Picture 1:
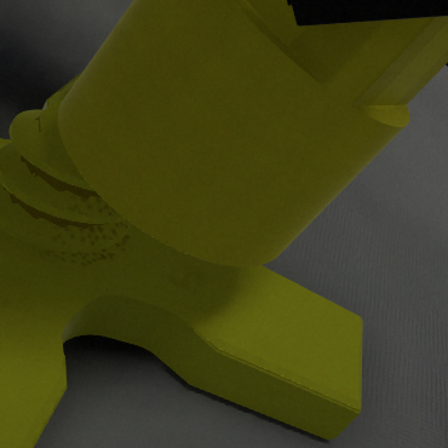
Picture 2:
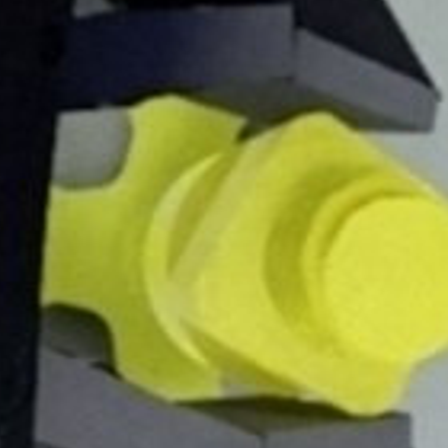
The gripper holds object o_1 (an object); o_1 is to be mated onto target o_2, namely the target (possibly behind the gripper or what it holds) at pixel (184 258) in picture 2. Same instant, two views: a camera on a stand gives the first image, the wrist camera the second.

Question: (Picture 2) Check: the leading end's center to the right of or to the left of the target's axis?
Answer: Right
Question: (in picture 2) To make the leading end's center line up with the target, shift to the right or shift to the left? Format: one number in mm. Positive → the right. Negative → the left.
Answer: -13
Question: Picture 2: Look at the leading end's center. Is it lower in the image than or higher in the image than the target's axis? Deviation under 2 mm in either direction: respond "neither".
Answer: neither
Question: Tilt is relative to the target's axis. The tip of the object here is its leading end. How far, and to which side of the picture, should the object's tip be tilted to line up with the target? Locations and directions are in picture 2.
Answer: 6.0° to the right
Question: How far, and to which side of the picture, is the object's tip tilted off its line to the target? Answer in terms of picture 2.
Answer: 6.0° to the left
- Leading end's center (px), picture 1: [186, 175]
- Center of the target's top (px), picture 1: [105, 145]
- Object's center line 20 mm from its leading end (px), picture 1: [256, 93]
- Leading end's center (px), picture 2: [250, 262]
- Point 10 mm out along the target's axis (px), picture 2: [186, 258]
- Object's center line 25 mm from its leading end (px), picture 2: [279, 264]
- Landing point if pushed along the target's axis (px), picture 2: [249, 262]
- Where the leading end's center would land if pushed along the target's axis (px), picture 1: [180, 185]
